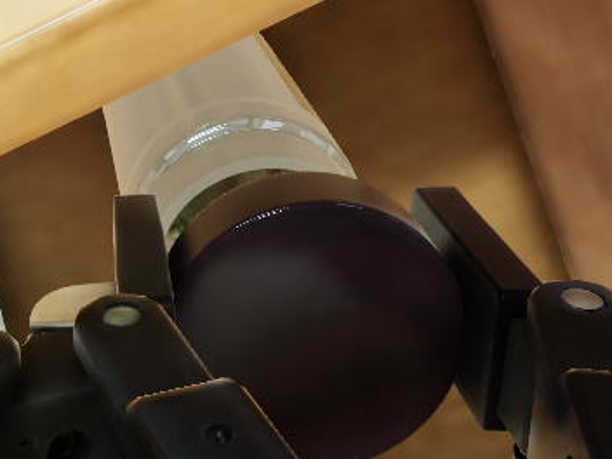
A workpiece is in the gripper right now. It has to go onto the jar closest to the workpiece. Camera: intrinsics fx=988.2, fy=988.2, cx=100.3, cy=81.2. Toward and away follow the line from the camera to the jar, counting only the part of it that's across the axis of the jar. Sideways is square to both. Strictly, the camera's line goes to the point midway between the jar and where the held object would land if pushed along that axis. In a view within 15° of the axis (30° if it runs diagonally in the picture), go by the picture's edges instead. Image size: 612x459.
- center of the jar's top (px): [262, 262]
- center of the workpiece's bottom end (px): [297, 303]
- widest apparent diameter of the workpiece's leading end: 287 px
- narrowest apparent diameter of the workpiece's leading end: 252 px
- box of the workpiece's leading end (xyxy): [155, 170, 439, 425]
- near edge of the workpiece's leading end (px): [247, 181]
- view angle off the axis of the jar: 34 deg
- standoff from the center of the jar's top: 10.6 mm
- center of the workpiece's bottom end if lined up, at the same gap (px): [276, 299]
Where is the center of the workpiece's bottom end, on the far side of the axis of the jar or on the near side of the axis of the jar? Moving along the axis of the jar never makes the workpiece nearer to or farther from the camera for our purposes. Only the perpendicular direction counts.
far side
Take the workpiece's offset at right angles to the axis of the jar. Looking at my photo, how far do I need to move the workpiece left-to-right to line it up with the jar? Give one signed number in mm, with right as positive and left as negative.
-2.7 mm
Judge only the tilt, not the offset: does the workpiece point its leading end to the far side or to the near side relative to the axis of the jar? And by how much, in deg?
far side, 6 deg
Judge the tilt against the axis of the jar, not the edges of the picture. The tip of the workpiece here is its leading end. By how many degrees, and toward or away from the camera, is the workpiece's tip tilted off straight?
6 degrees, away from the camera.
